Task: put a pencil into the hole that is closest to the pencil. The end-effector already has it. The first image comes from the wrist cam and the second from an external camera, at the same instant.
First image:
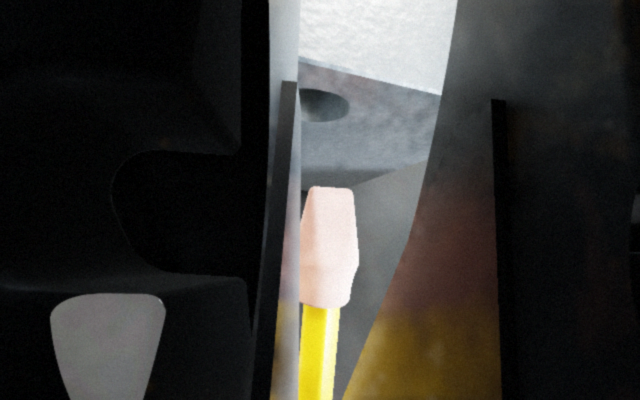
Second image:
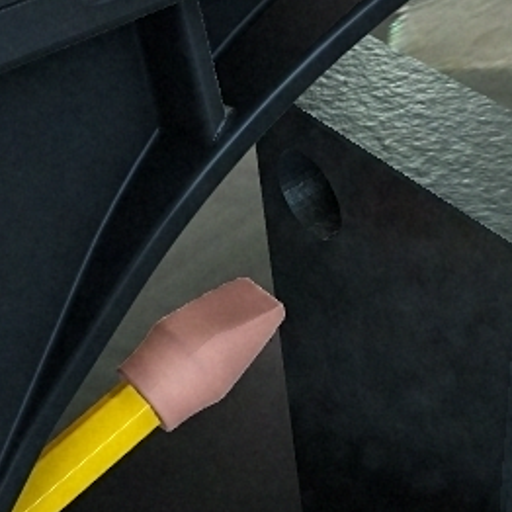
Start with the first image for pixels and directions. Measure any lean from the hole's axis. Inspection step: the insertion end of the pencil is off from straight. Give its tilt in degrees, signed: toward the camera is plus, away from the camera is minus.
12°

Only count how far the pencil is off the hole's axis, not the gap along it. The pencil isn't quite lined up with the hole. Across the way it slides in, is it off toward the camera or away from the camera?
away

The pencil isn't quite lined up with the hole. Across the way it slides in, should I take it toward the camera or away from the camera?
toward

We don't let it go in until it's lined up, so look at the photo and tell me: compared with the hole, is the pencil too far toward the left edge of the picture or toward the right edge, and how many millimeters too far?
Toward the right edge, 4.9 mm
